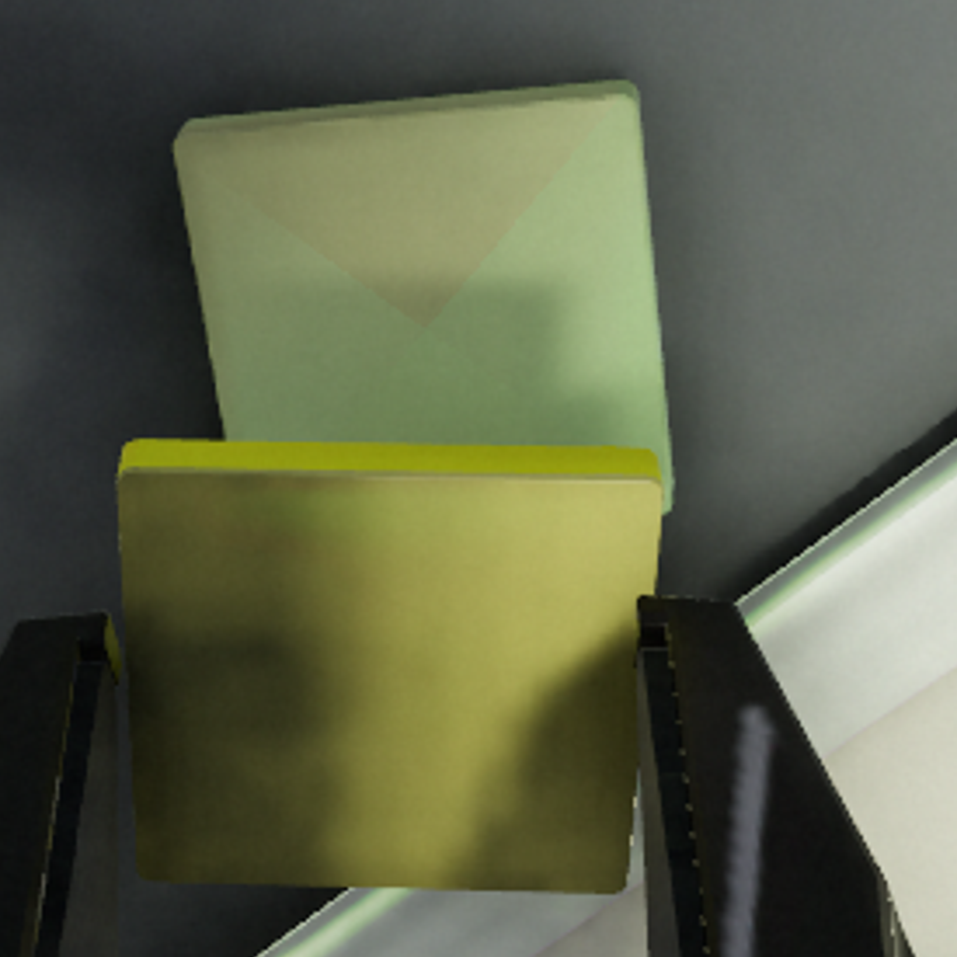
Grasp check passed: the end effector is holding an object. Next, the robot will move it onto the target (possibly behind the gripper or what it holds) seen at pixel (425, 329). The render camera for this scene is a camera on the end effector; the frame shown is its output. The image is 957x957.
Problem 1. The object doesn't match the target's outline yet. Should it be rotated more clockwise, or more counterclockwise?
It should be rotated more counterclockwise.
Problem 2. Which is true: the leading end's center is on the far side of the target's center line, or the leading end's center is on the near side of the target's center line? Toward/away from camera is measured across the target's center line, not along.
far side
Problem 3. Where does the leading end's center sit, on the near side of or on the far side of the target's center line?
far side
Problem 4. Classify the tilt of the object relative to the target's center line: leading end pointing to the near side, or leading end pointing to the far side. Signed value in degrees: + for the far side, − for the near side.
-2.2
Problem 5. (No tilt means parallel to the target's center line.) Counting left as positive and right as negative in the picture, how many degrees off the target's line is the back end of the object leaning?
-8.4°
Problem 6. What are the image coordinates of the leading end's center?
(384, 656)
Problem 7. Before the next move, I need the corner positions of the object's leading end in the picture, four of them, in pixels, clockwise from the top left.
(121, 437), (659, 445), (622, 856), (141, 843)
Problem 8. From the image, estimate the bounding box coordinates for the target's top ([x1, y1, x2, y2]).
[167, 92, 675, 537]
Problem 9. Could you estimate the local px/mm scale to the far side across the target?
15.3
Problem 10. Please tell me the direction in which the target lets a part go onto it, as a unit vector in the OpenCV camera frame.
[0.20, -0.43, 0.88]
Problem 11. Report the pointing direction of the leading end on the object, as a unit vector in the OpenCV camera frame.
[0.06, -0.50, 0.87]
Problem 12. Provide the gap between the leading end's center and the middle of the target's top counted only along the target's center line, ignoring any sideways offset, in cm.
2.08 cm
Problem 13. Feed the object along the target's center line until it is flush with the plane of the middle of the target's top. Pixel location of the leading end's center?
(430, 469)
